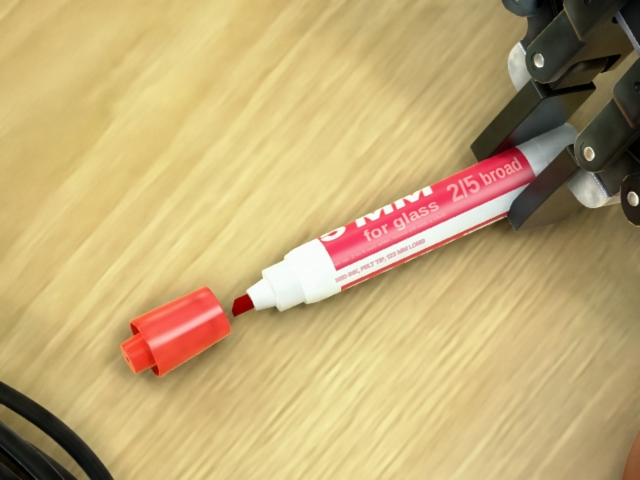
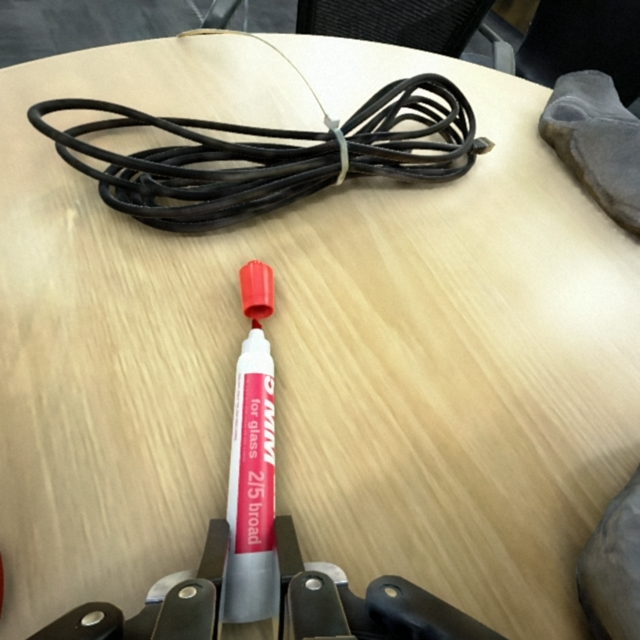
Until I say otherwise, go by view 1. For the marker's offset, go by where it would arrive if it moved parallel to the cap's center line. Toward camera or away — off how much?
1.8 mm away from the camera.
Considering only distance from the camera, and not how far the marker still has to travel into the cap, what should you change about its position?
Move it closer to the camera
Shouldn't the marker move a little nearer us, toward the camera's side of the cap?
Yes
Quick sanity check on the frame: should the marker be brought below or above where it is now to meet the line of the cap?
Above
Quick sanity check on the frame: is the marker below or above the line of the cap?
Below
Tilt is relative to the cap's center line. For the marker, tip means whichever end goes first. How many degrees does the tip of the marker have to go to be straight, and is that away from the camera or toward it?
3°, toward the camera
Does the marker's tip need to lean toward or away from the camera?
It needs to lean toward the camera.
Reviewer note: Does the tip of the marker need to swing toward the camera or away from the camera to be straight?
The tip needs to swing 3° toward the camera.
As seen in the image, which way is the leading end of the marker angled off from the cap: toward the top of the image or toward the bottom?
top
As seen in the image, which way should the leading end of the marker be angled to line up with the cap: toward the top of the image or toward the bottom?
bottom
